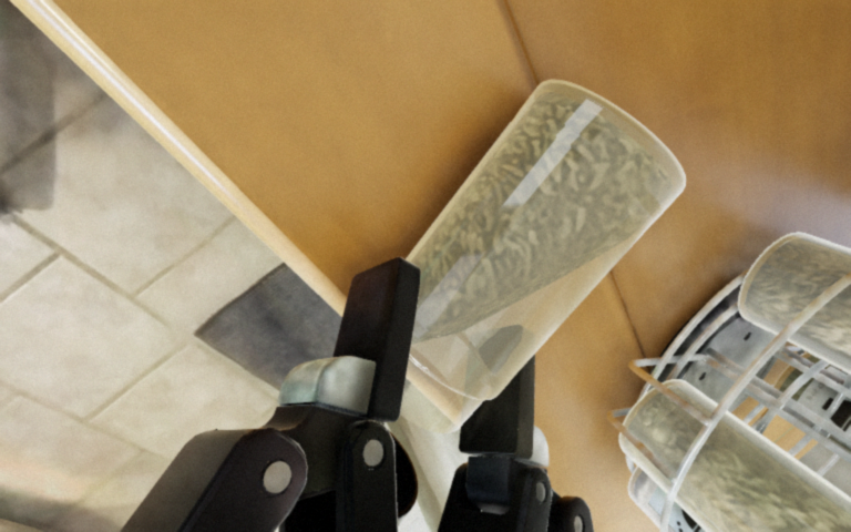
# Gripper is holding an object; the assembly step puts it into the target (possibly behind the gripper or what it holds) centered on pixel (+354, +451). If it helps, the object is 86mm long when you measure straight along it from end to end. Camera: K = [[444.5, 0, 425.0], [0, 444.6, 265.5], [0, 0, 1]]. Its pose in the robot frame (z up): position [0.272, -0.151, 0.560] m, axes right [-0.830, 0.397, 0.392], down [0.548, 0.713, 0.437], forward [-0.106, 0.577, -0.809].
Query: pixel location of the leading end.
[408, 377]
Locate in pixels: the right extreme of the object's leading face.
[462, 423]
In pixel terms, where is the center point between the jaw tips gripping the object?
[449, 300]
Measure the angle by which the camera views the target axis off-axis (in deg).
57
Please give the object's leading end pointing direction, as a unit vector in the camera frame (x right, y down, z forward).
[-0.60, 0.77, 0.22]
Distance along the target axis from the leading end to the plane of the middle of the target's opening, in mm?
26.9 mm
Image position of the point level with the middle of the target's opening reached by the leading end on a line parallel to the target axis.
[359, 446]
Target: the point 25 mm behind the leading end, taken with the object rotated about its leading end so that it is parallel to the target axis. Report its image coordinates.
[457, 309]
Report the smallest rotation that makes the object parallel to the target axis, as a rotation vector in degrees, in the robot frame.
[2, -4, 1]
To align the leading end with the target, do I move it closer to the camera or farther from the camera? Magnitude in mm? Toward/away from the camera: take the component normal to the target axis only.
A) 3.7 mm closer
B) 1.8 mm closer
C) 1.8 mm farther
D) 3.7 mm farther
A
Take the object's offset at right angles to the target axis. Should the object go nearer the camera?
Yes
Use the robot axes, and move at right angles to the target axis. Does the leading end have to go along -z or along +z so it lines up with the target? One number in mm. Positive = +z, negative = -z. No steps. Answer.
2.5
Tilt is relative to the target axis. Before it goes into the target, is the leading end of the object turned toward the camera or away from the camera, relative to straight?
away
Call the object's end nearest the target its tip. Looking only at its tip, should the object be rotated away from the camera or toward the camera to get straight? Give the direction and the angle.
Toward the camera, 3°
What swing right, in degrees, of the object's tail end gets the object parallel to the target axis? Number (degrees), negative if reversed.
-4
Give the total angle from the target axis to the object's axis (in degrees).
5
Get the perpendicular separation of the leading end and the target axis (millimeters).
3.7
